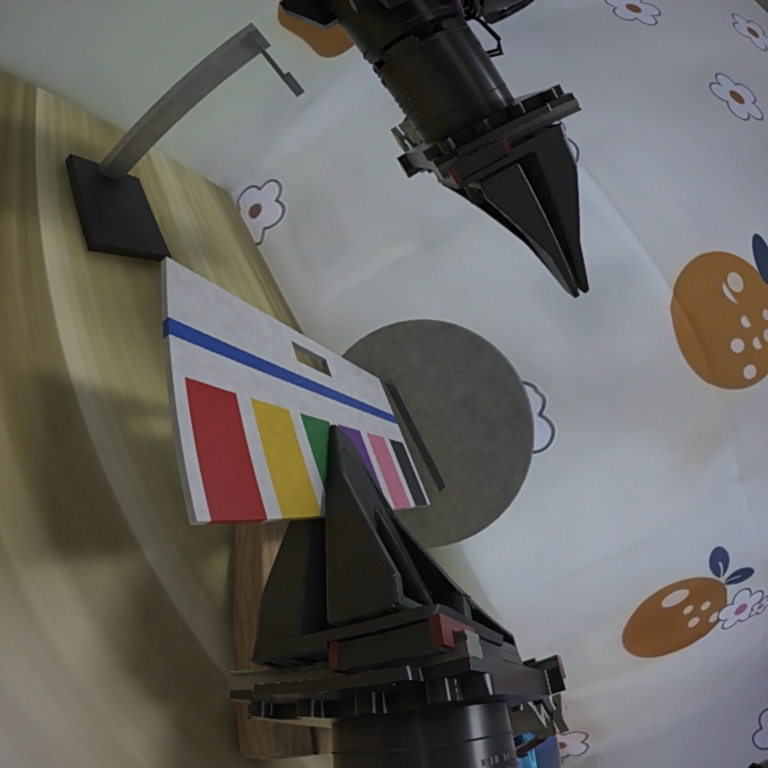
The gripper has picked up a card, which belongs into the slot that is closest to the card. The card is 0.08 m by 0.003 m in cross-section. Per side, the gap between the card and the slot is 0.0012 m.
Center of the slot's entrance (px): (415, 434)
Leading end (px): (401, 439)
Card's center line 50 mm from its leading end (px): (359, 427)
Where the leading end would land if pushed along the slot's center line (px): (417, 437)
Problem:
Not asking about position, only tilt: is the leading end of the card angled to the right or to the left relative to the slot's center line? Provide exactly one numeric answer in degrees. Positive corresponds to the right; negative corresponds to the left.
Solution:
6
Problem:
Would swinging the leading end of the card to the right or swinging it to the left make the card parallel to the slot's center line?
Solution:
Left
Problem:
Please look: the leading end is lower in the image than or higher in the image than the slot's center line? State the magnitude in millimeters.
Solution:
Lower, 2 mm
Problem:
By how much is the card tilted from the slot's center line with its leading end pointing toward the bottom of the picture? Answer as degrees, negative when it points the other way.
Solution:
8
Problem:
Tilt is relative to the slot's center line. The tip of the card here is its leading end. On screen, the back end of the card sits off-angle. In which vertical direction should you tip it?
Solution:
Down
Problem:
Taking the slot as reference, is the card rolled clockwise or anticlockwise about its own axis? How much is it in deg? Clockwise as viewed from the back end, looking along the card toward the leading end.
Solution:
Clockwise, 1°
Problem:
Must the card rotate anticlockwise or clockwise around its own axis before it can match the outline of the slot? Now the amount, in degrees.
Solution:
Anticlockwise, 1°
